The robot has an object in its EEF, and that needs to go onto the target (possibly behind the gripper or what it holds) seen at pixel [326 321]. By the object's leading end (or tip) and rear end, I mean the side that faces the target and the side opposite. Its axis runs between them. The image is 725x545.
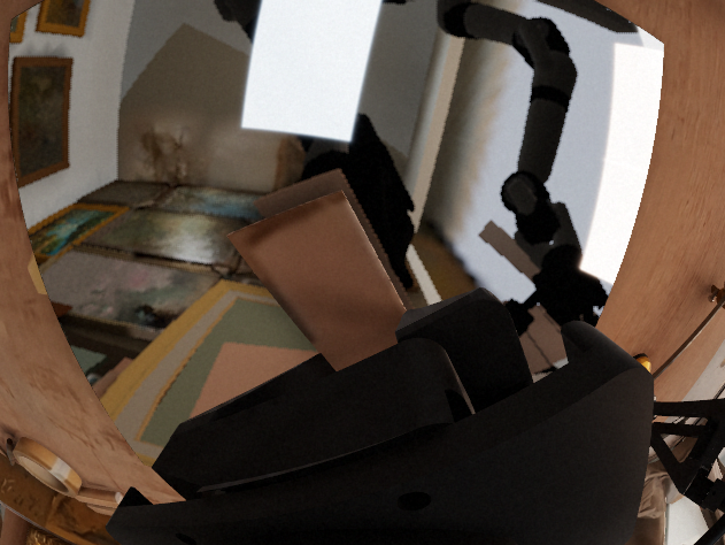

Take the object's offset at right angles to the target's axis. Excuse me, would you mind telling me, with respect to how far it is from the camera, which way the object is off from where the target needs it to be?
Too near the camera

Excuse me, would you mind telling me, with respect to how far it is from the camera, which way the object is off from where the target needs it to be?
Too near the camera

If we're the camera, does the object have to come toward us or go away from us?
away from us

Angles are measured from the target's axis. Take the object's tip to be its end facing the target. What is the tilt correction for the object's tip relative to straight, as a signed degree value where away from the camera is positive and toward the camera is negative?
-3°

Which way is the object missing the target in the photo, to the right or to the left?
It's missing it to the right.

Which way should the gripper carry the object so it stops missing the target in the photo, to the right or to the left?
It should carry it to the left.

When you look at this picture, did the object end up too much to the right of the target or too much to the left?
right
